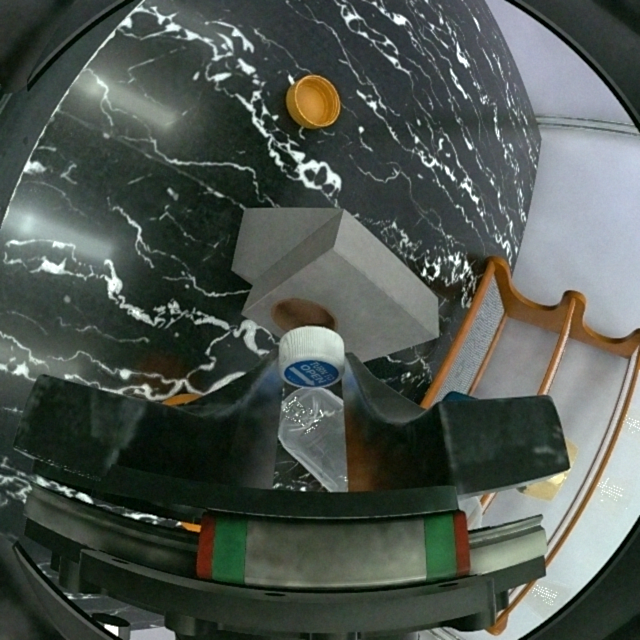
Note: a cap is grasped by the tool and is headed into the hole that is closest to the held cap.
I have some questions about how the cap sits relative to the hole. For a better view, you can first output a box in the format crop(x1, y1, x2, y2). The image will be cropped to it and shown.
crop(260, 260, 420, 420)
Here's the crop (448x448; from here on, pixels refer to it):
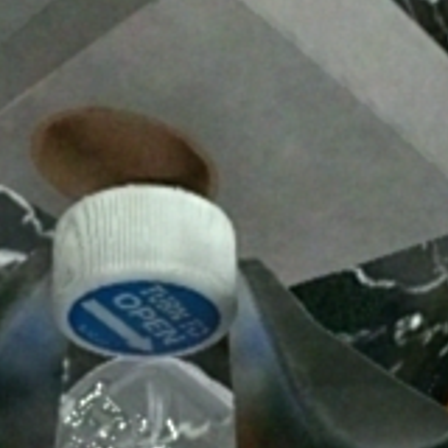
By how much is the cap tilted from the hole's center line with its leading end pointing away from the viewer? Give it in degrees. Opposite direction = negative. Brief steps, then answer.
Leading end at [144, 239]
10 mm back along its center line: [144, 290]
If it were straight, that would be at [131, 291]
The difference has a component of 3.1 px toward the viewer
At about 2.64 px/mm, that's 3.1 / 2.64 = 1.2 mm
Its back end leans asin(1.2 / 10) = 7° that way, so its leading end points away from the viewer
So: +7
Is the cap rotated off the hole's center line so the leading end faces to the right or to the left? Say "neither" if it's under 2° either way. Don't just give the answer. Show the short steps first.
Leading end at [144, 239]
10 mm back along its center line: [144, 290]
If it were straight, that would be at [131, 291]
The difference has a component of 11.8 px to the right
At about 6.14 px/mm, that's 11.8 / 6.14 = 1.9 mm
Its back end leans asin(1.9 / 10) = 11° that way, so its leading end points to the left
So: Left
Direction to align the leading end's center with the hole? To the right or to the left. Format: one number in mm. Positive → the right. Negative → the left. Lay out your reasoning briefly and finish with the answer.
Leading end at [144, 239], hole at [123, 169]
Gap along the axis ≈ 11.8 mm
Pushed straight in, it lands at [158, 182]
Its miss has a component of 37.9 px to the right
Scale that way ≈ 5.7 px/mm
Offset = 37.9 / 5.7 = 6.6 mm
So: -6.6
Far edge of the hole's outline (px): [113, 213]
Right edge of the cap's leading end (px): [231, 248]
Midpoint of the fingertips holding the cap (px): [143, 239]
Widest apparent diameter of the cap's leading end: 179 px
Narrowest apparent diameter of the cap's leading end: 103 px
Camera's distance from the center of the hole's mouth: 15.5 cm
